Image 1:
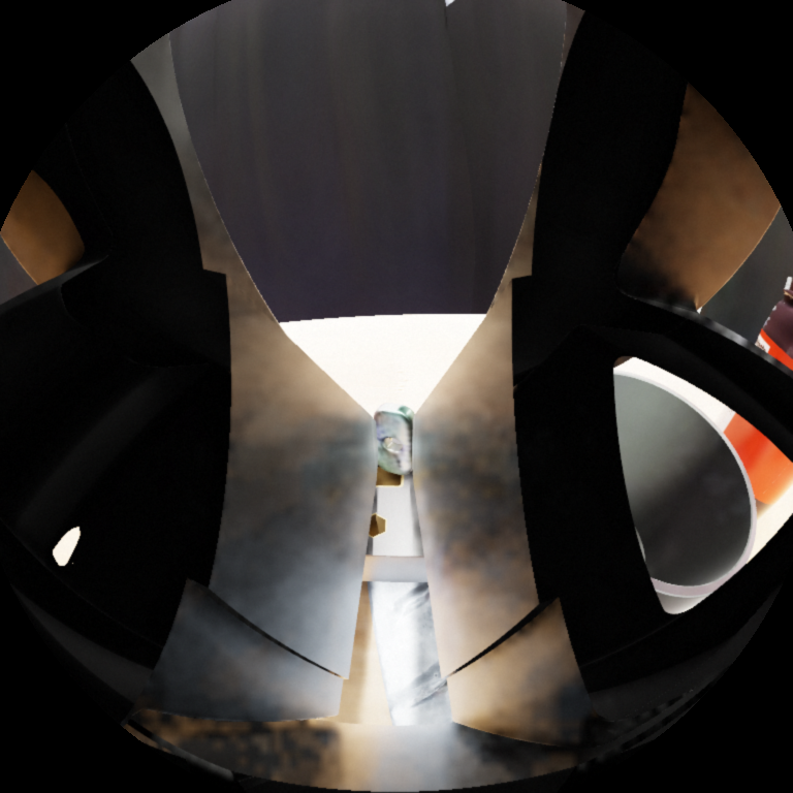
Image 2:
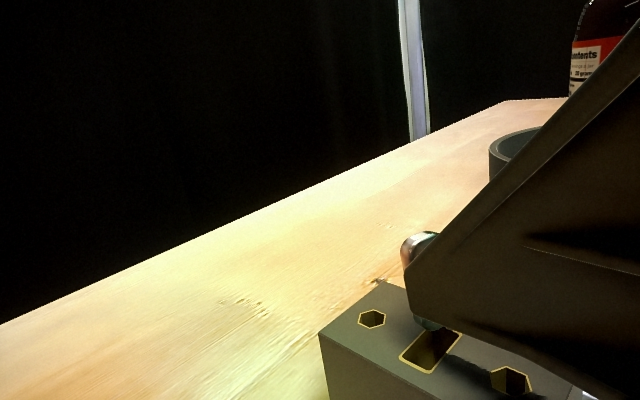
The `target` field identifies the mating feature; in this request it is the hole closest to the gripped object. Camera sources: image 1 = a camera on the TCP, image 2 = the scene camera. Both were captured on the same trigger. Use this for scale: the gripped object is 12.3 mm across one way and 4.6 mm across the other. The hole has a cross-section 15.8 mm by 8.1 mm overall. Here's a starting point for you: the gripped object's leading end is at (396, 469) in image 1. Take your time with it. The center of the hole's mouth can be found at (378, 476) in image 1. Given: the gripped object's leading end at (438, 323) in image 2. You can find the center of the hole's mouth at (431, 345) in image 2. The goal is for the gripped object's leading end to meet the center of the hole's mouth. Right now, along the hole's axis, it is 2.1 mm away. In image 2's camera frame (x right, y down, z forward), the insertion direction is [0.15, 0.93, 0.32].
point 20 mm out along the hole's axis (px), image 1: (372, 436)
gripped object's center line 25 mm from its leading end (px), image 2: (421, 237)
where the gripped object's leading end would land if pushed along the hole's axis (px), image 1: (396, 473)
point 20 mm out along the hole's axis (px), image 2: (426, 277)
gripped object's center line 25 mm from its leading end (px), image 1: (394, 408)
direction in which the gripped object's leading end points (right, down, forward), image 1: [0.02, 0.86, 0.51]

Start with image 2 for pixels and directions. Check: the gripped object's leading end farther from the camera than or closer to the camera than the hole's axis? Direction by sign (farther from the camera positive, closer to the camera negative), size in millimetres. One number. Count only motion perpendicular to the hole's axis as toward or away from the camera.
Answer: 6

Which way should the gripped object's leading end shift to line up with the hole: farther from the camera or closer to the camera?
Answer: closer

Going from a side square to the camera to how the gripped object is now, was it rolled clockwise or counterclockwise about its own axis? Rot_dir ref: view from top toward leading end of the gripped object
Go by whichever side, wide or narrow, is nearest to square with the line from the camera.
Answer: counterclockwise
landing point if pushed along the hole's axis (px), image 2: (438, 330)

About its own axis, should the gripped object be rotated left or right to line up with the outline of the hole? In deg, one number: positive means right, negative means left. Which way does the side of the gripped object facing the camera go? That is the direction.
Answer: 19

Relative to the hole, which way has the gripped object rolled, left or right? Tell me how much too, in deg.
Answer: left, 19 degrees

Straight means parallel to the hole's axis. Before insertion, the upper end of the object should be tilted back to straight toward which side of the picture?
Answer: Right

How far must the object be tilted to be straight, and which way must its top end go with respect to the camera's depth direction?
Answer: 5 degrees, top end toward the camera

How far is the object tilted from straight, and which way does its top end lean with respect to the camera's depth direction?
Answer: 5 degrees, top end away from the camera
